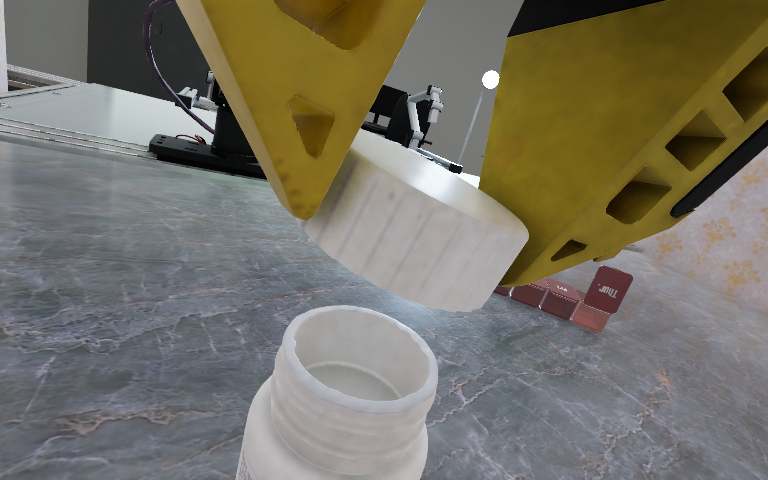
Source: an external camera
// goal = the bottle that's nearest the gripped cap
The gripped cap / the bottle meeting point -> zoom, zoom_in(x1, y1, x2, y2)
zoom_in(170, 60, 590, 480)
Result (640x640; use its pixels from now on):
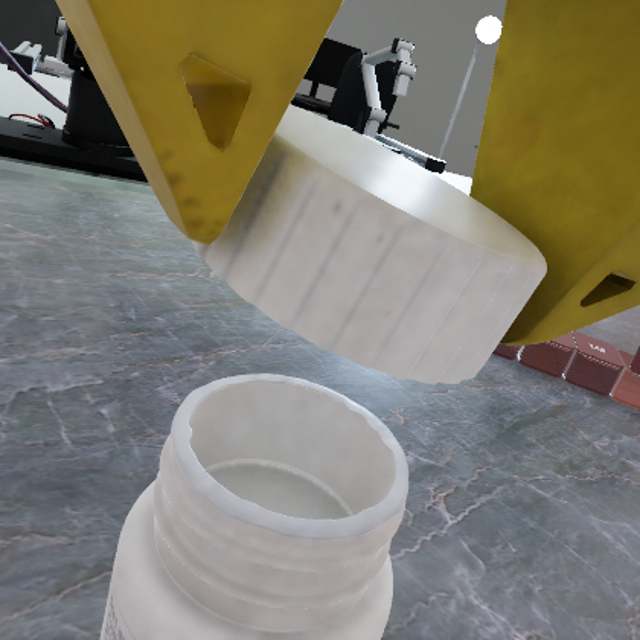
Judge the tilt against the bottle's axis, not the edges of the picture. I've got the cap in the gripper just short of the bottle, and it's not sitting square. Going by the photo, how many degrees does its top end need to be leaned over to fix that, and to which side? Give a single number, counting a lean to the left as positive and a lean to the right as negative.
11°
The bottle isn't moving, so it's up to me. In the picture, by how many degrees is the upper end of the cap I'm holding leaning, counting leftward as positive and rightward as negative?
-11°
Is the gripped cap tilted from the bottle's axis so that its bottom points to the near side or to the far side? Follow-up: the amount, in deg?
Far side, 1°
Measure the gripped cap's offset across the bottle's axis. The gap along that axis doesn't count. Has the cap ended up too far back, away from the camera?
No
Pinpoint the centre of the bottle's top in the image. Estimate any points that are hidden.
[294, 437]
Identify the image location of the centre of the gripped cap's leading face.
[339, 275]
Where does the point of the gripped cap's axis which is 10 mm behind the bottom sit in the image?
[376, 207]
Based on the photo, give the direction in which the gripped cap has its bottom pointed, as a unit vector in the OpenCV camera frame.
[-0.45, 0.83, 0.34]
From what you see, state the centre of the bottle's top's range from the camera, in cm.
8.8 cm
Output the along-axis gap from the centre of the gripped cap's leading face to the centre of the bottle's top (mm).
27.1 mm
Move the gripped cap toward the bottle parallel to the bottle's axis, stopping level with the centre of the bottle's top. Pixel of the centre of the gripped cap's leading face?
[285, 445]
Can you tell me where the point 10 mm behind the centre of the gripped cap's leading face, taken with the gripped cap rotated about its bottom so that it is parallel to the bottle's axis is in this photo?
[362, 201]
